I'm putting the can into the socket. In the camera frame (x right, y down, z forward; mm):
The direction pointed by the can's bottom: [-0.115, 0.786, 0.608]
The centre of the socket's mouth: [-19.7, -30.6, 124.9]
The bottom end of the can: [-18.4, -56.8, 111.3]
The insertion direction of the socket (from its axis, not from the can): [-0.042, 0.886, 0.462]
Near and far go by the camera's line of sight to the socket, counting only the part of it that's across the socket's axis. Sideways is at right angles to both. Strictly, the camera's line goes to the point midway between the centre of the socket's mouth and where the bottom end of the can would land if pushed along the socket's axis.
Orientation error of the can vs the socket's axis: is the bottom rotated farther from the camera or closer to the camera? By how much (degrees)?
Farther, 11°
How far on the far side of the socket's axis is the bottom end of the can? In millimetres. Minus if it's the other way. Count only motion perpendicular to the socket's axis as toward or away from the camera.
0
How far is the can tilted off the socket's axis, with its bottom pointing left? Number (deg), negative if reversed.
3
